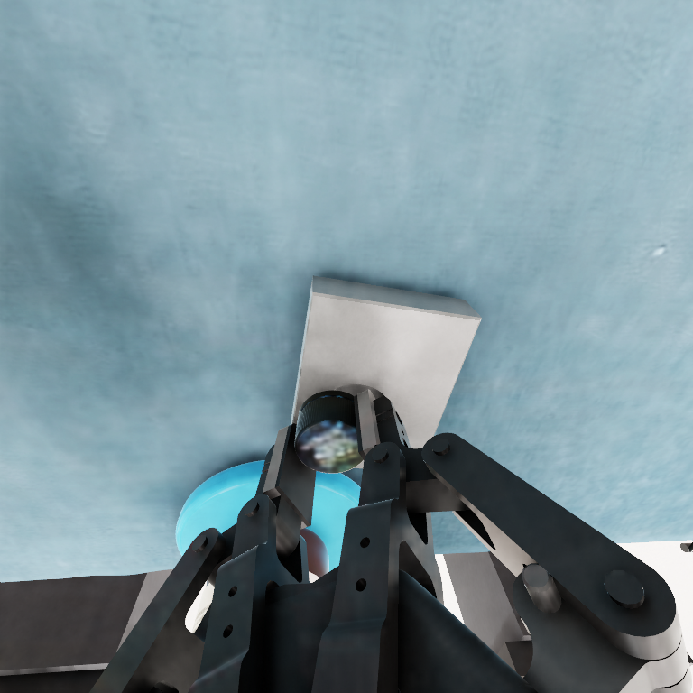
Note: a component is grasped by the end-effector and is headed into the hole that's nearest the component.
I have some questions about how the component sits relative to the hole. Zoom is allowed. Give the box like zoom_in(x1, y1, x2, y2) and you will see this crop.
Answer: zoom_in(210, 300, 410, 500)
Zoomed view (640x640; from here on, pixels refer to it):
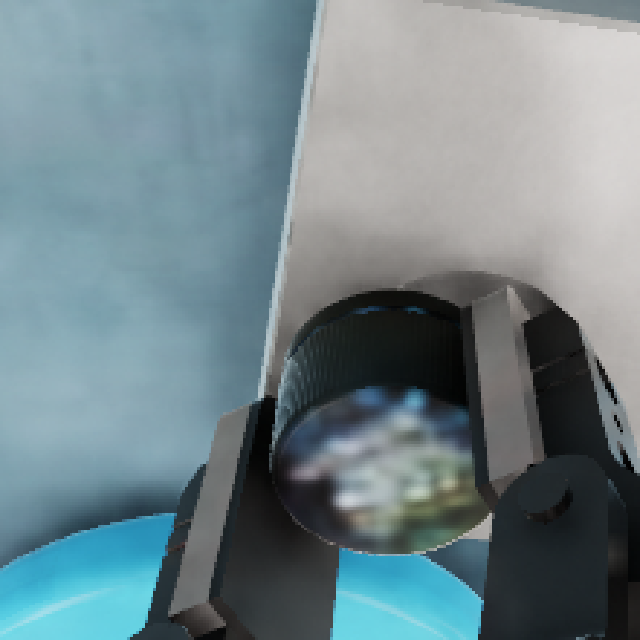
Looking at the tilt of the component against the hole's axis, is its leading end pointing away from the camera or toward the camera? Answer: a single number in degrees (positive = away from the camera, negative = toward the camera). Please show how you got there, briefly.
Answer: If it were straight, the component would be seen about 41° from end-on
It's seen about 41° from end-on
Its back end leans 41 - 41 = 0°
Answer: 0
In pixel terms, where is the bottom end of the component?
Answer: [392, 376]
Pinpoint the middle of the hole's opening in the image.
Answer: [463, 367]
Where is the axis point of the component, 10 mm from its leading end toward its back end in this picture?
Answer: [395, 426]
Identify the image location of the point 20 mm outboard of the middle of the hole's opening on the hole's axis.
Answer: [478, 473]
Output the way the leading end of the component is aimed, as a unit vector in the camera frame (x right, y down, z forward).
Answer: [-0.06, -0.49, 0.87]
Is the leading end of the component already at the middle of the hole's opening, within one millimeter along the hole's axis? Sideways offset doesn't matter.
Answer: Yes
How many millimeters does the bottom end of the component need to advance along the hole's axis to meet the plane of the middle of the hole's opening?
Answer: 0.5 mm
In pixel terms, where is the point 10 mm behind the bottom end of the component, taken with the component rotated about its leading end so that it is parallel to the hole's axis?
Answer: [396, 426]
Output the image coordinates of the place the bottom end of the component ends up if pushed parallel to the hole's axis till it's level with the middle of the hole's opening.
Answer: [392, 373]
